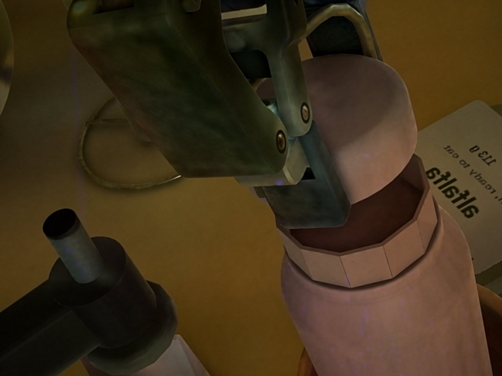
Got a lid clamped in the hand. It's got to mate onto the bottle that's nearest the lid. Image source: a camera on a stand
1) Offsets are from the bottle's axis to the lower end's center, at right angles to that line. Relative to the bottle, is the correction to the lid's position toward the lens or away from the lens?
Toward the lens

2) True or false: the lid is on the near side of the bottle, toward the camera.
False

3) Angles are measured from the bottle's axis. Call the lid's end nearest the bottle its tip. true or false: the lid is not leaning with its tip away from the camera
true

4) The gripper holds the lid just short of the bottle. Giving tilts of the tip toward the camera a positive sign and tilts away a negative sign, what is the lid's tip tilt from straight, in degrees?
+4°

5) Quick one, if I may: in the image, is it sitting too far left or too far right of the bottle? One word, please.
left

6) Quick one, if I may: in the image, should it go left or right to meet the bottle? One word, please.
right

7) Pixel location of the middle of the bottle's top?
x=348, y=192

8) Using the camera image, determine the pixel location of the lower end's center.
x=328, y=149

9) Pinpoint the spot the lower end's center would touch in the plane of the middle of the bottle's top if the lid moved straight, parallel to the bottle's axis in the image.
x=335, y=171
